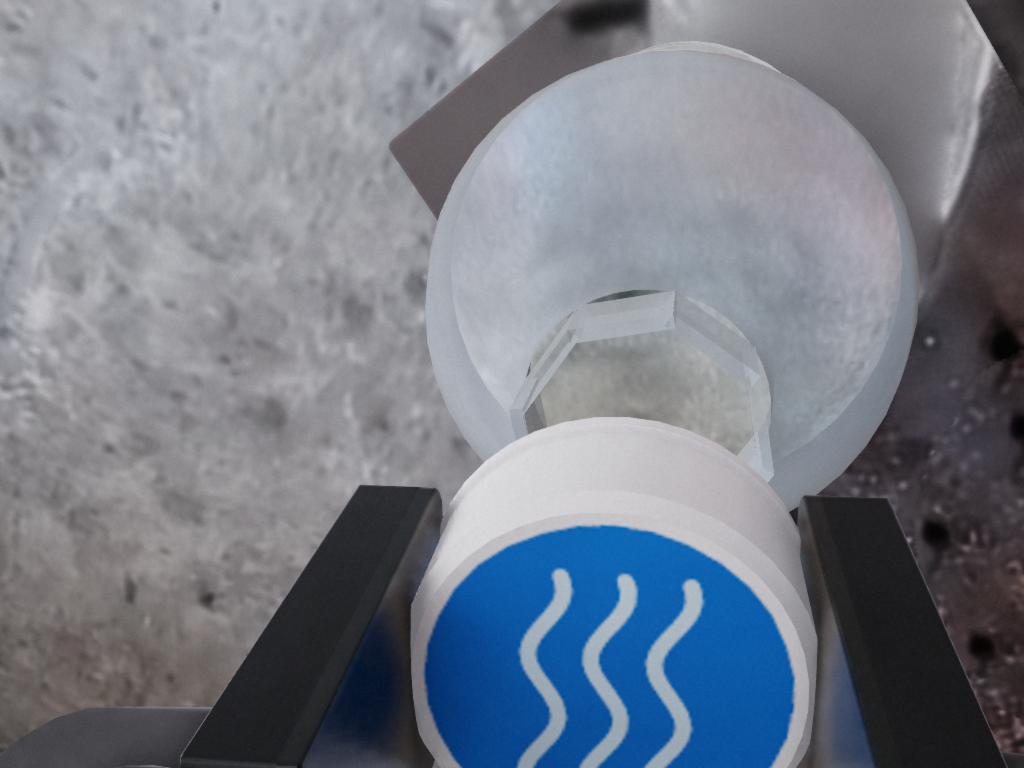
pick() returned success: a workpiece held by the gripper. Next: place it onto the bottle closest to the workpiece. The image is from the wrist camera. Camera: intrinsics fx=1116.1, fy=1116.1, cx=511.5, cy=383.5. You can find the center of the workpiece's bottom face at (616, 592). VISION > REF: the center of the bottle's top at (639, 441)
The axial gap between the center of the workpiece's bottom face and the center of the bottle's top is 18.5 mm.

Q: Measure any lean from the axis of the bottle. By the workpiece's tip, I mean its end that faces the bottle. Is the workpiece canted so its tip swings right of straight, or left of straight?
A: Left
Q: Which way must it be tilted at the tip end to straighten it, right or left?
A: right
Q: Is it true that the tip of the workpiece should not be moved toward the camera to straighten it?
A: Yes
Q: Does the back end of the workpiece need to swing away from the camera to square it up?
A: No
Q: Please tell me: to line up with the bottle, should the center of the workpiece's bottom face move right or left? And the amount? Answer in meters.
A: 0.000 m
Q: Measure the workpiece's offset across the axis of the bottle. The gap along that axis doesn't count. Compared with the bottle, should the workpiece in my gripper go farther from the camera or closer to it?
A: It should go closer to the camera.
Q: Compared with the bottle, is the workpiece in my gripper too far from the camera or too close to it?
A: It's too far from the camera.
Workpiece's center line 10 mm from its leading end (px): (610, 659)
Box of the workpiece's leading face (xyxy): [430, 417, 810, 750]
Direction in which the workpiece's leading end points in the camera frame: [0.13, -0.33, 0.94]
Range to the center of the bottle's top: 11.0 cm
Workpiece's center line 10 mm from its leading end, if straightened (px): (606, 655)
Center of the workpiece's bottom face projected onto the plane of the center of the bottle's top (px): (629, 505)
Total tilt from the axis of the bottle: 2 deg
